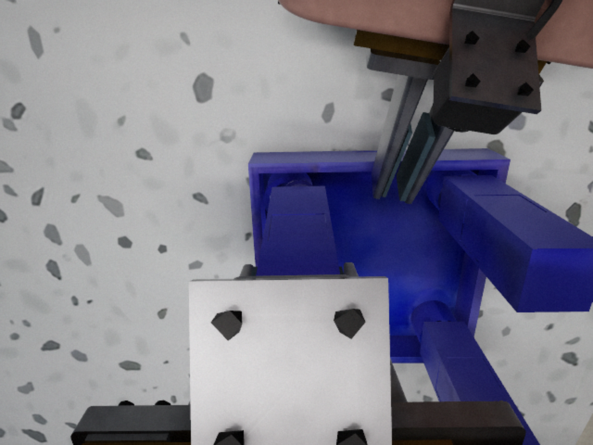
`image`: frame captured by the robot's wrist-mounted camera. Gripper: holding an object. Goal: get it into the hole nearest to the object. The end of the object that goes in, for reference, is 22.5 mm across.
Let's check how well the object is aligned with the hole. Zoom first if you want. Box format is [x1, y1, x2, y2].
[240, 160, 360, 280]
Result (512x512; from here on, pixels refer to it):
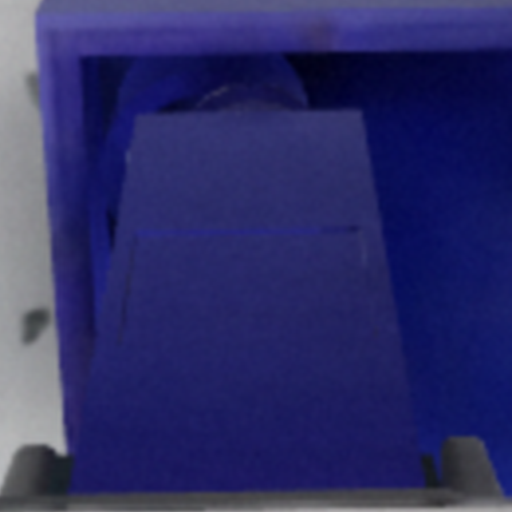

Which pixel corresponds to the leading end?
[251, 144]

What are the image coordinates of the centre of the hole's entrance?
[207, 173]

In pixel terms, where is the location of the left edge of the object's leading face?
[182, 140]

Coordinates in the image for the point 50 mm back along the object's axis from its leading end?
[251, 298]

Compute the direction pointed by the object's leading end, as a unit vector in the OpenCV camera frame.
[0.01, -0.44, 0.90]

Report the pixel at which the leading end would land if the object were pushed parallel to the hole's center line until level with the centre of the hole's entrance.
[251, 139]

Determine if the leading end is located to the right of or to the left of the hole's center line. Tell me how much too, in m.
Right, 0.0065 m

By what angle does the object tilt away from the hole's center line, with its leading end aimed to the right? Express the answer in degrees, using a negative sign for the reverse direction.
-1

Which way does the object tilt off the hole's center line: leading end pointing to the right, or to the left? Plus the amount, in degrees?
Left, 1°

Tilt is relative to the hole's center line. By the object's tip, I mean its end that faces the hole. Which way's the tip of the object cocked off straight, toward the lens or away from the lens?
Toward

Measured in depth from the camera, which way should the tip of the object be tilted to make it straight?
Away from the camera

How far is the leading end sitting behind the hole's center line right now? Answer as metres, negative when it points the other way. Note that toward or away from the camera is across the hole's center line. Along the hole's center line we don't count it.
-0.0059
